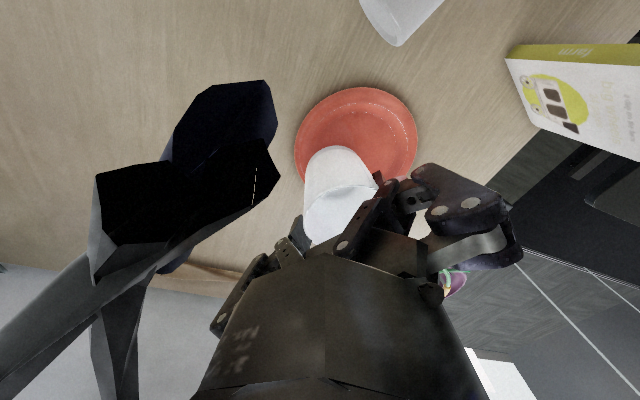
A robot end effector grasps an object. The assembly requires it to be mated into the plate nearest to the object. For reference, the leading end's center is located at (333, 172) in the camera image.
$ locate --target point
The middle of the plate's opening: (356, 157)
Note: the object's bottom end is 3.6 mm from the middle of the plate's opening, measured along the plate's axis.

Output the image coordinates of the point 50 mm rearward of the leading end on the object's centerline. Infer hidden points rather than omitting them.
(340, 198)
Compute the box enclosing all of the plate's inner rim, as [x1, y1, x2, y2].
[305, 103, 407, 199]
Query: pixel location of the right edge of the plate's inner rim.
(407, 140)
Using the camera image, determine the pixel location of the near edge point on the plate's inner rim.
(342, 106)
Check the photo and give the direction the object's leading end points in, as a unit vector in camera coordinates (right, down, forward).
[-0.07, -0.59, 0.80]
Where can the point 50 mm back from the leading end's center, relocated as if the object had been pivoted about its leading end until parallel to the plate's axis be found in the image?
(339, 197)
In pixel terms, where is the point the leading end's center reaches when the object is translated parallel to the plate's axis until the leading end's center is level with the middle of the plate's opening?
(333, 170)
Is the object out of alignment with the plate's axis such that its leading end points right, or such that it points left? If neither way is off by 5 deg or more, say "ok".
ok
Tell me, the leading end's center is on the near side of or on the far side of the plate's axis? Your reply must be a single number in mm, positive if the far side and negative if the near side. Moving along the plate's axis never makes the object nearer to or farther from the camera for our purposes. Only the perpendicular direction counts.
6.4
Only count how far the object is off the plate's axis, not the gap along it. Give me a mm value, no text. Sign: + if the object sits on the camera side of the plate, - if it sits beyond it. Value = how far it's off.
-6.4
